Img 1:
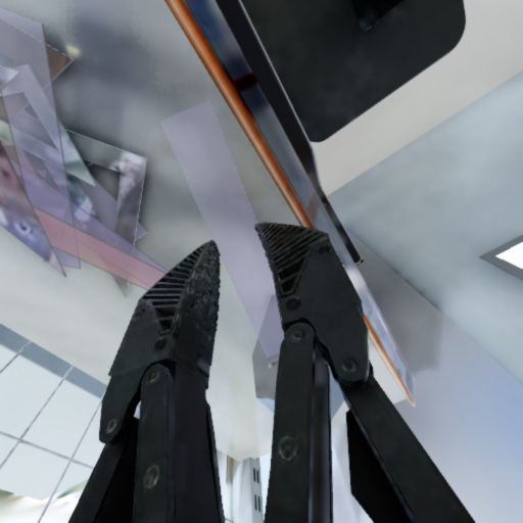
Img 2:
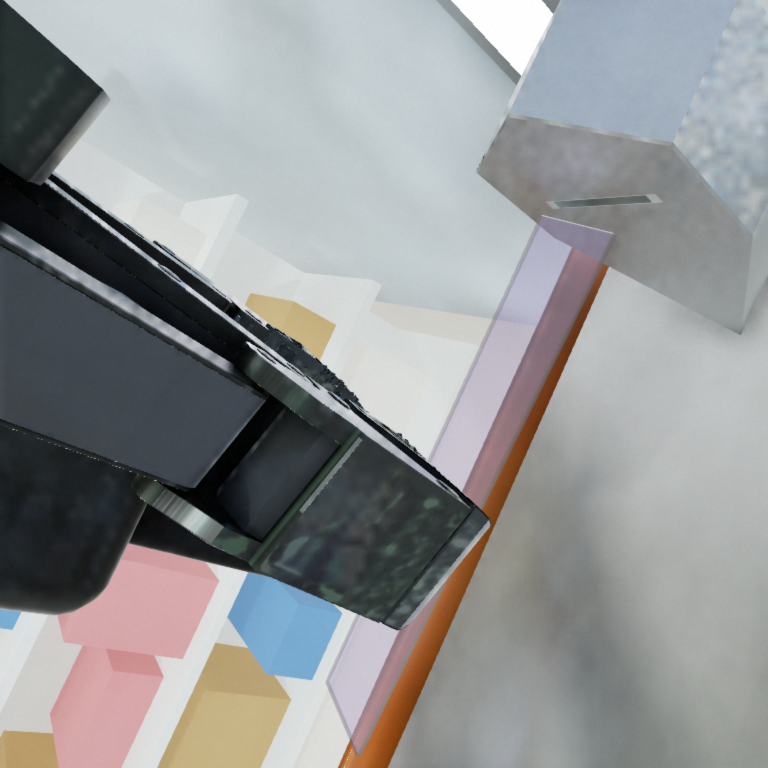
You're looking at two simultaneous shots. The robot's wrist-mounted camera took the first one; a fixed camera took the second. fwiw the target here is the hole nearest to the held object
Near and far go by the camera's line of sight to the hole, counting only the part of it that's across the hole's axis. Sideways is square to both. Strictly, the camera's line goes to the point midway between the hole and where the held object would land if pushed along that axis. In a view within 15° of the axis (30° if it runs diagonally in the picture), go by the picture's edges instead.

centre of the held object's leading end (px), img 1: (286, 351)
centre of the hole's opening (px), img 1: (288, 356)
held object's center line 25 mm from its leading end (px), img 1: (274, 323)
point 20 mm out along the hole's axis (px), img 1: (274, 340)
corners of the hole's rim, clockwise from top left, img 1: (271, 363), (305, 345), (306, 348), (271, 366)
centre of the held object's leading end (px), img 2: (576, 224)
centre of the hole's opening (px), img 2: (599, 202)
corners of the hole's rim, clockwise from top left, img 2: (553, 201), (645, 195), (652, 202), (559, 207)
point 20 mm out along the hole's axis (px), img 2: (566, 272)
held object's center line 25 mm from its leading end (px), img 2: (533, 314)
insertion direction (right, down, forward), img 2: [0.43, -0.90, 0.05]
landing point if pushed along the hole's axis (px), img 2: (588, 198)
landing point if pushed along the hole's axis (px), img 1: (291, 357)
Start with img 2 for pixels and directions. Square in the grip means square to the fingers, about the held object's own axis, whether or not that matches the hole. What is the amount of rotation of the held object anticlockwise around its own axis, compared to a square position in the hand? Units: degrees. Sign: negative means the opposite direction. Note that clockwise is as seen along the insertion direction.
6
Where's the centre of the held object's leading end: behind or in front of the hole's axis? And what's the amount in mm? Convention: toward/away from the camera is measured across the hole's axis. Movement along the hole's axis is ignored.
0 mm
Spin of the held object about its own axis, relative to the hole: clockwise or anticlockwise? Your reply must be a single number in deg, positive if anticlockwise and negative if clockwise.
1
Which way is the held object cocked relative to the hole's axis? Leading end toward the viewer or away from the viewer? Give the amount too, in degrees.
16 deg toward
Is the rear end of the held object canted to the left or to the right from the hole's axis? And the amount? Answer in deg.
1 deg left
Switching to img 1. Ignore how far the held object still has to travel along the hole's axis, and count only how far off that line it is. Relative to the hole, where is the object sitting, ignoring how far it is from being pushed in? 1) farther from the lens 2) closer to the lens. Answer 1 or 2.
2
